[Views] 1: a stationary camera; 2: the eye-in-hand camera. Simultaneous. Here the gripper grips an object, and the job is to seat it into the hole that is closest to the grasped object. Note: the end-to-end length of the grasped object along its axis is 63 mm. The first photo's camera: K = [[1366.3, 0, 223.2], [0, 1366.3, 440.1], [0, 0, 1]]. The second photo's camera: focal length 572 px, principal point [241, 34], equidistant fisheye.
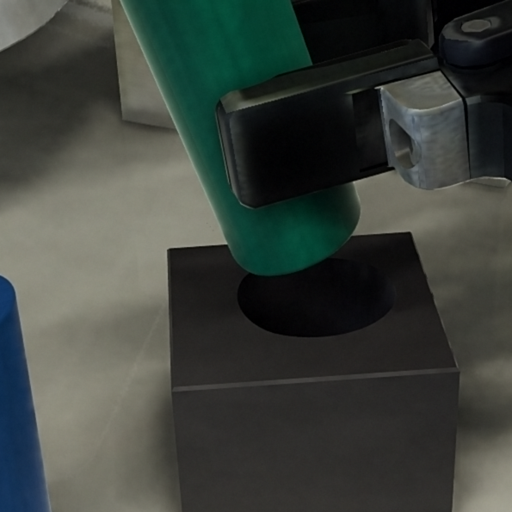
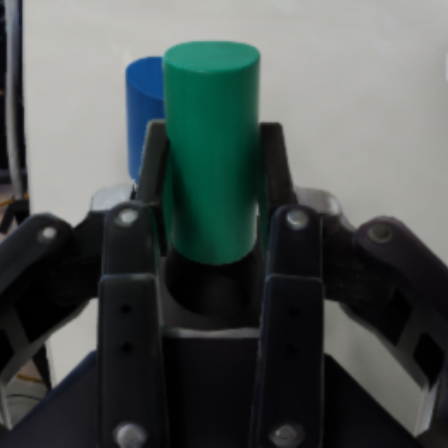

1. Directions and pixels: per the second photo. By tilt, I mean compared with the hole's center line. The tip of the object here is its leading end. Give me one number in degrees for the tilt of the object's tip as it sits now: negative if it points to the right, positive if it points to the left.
-7°

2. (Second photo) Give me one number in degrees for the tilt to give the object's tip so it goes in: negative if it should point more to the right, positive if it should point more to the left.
+7°

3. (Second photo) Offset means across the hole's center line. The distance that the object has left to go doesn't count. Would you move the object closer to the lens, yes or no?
Yes

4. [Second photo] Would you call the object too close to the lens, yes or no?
No

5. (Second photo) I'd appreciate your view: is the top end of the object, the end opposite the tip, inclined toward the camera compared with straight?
No

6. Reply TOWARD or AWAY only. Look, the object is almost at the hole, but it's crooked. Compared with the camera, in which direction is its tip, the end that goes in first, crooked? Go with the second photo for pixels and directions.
TOWARD

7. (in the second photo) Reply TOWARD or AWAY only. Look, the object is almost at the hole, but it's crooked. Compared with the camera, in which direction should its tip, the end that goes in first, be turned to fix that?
AWAY

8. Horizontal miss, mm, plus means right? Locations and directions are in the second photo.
-0.8 mm
